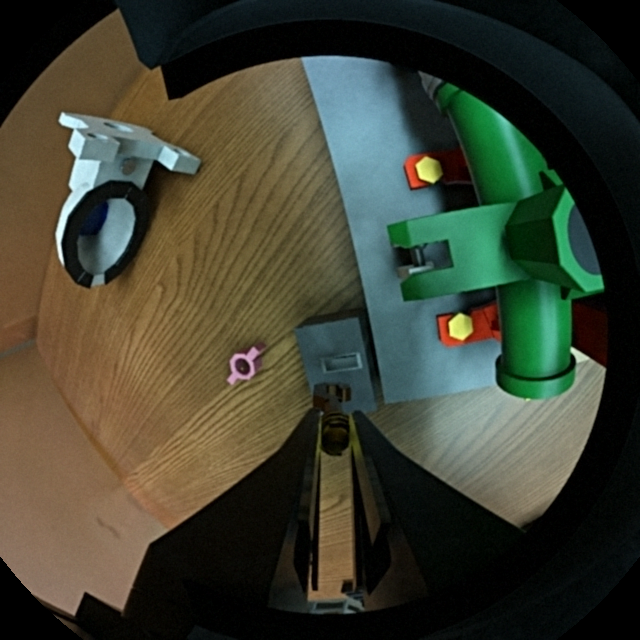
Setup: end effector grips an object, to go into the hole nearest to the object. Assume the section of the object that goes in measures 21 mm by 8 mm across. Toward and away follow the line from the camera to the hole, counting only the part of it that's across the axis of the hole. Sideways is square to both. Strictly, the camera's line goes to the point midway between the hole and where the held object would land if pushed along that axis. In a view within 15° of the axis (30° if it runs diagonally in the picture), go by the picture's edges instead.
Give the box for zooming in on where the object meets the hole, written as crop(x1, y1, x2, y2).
crop(250, 320, 430, 500)
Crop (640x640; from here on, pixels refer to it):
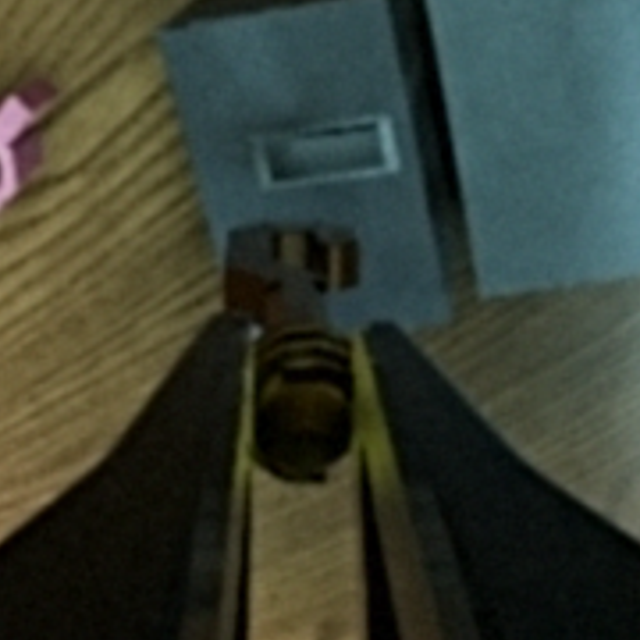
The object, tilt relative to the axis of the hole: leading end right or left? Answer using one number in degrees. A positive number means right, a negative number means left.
-7
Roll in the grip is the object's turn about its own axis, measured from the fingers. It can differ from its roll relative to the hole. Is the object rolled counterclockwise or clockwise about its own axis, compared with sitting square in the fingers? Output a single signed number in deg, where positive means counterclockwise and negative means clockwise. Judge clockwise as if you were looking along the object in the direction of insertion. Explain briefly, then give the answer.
Across its leading end, its midline runs from (250, 244) to (333, 243)
Square in the fingers, that would run from (250, 244) to (333, 243)
So it's rolled about 0°
So: 0
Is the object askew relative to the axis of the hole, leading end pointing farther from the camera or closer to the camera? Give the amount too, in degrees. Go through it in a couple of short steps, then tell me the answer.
Leading end at (292, 243)
50 mm back along its center line: (299, 355)
If it were straight, that would be at (212, 420)
The difference has a component of 83.5 px closer to the camera
At about 6.27 px/mm, that's 83.5 / 6.27 = 13.3 mm
Its rear end leans asin(13.3 / 50) = 15° that way, so its leading end points farther from the camera
So: Farther, 15 degrees
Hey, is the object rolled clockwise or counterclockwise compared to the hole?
Clockwise
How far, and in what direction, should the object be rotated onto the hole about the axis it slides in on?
11 degrees counterclockwise
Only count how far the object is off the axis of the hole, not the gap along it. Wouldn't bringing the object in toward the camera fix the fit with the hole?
Yes
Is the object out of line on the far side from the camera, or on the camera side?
On the far side from the camera, 9.8 mm.
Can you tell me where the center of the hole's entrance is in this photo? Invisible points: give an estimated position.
(323, 153)
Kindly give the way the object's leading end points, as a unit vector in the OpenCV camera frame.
[0.03, -0.03, 1.00]
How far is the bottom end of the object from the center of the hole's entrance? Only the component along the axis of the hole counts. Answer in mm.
17.9 mm
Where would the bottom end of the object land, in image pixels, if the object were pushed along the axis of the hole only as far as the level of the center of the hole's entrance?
(311, 200)
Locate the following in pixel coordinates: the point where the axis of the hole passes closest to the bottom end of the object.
(305, 193)
